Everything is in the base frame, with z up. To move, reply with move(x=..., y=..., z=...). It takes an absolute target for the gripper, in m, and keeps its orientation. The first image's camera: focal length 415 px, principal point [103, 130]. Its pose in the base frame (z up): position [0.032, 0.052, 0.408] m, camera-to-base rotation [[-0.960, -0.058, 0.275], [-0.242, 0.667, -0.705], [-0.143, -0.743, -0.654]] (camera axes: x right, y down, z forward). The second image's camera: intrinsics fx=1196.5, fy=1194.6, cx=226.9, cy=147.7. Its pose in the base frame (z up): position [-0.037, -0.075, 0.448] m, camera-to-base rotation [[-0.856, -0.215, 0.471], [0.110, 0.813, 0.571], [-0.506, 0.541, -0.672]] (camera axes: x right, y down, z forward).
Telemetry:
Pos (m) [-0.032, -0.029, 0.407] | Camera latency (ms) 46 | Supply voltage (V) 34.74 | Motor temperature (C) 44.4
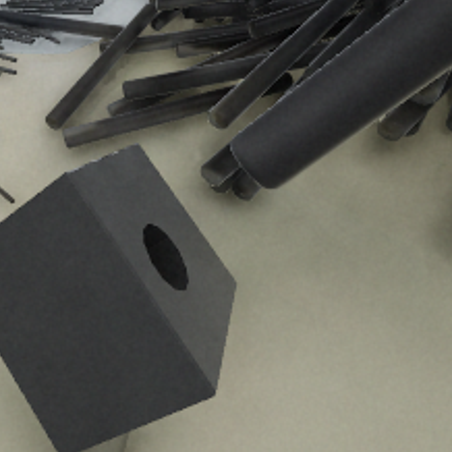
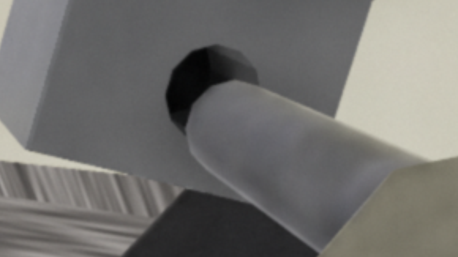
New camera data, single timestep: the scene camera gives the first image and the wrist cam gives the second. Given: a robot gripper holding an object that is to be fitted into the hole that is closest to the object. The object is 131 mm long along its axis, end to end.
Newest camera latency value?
46 ms

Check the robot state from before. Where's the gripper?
[-0.032, -0.029, 0.407]
